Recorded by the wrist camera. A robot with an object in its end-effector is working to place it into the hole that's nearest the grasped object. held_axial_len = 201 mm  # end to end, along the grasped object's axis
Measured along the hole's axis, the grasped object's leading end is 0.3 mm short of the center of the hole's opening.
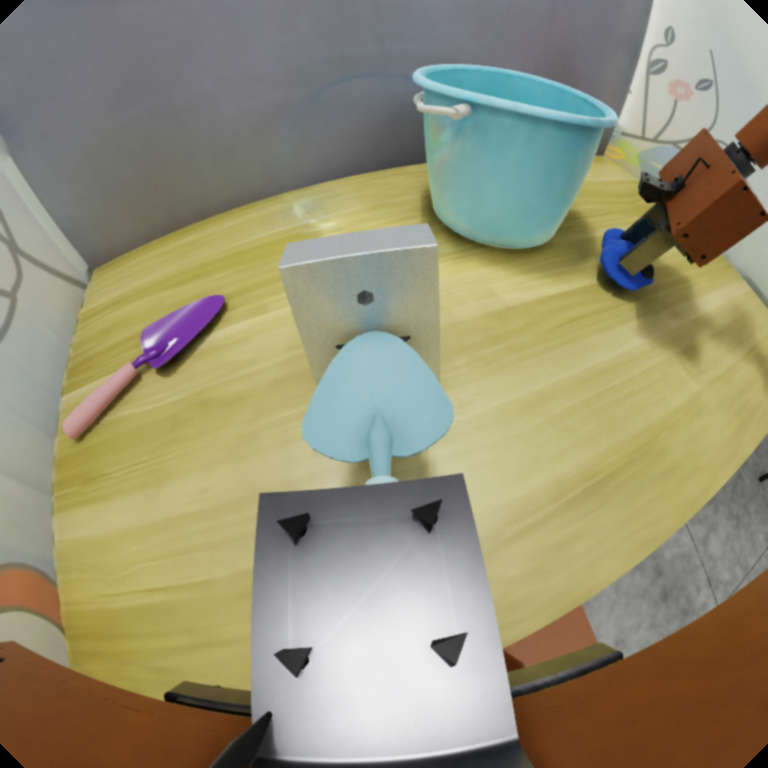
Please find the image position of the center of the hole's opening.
(373, 347)
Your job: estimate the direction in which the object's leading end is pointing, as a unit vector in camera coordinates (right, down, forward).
[-0.07, -0.73, 0.68]
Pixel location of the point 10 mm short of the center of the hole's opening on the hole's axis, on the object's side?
(374, 357)
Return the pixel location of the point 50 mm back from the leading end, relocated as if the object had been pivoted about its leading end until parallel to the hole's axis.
(375, 391)
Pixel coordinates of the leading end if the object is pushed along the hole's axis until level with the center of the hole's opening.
(371, 332)
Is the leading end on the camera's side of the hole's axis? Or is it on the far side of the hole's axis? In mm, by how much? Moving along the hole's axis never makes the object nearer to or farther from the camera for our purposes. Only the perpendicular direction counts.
Camera's side, 12.1 mm
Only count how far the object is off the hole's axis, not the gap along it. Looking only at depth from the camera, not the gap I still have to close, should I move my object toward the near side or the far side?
Toward the far side.
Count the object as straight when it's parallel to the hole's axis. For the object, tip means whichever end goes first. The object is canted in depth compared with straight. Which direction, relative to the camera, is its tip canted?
Toward the camera
